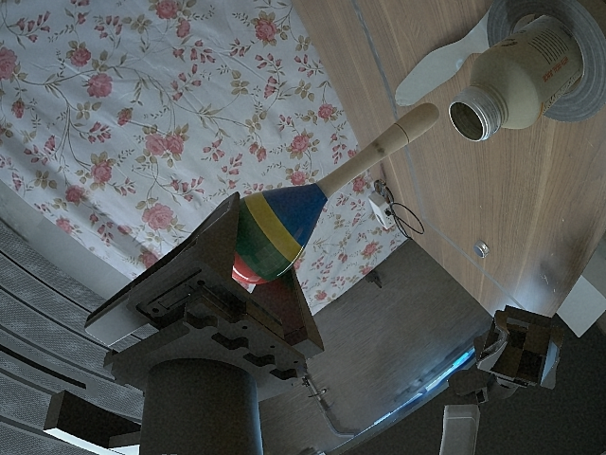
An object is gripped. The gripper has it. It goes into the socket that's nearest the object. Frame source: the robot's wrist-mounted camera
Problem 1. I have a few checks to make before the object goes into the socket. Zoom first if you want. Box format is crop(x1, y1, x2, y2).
crop(360, 40, 510, 190)
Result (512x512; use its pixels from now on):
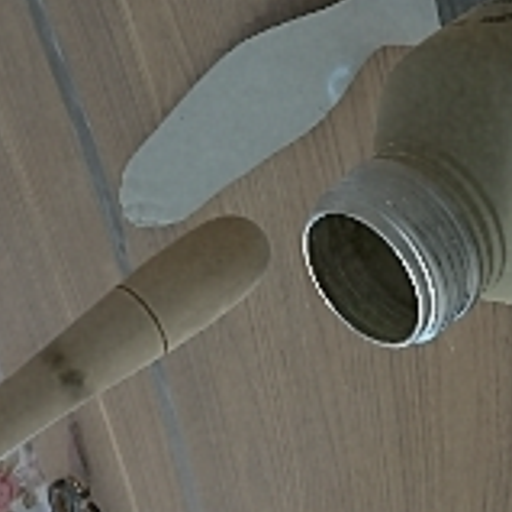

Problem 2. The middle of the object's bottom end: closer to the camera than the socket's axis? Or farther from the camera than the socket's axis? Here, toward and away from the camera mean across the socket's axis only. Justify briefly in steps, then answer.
Leading end at [260, 233], socket at [360, 279]
Gap along the axis ≈ 8.6 mm
Pushed straight in, it lands at [286, 214]
Its miss has a component of 20.2 px farther from the camera
Scale that way ≈ 2.7 px/mm
Offset = 20.2 / 2.7 = 7.5 mm
=> farther

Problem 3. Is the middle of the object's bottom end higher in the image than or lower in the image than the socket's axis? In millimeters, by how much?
19.5 mm higher

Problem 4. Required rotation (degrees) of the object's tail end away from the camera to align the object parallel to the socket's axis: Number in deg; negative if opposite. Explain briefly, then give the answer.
Leading end at [260, 233]
50 mm back along its center line: [77, 365]
If it were straight, that would be at [83, 362]
The difference has a component of 7.0 px farther from the camera
At about 1.9 px/mm, that's 7.0 / 1.9 = 3.7 mm
Its tail end leans asin(3.7 / 50) = 4° that way, so its leading end points closer to the camera
=> -4
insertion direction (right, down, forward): [0.80, -0.60, 0.01]
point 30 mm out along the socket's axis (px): [264, 355]
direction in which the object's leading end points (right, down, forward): [0.80, -0.59, -0.06]
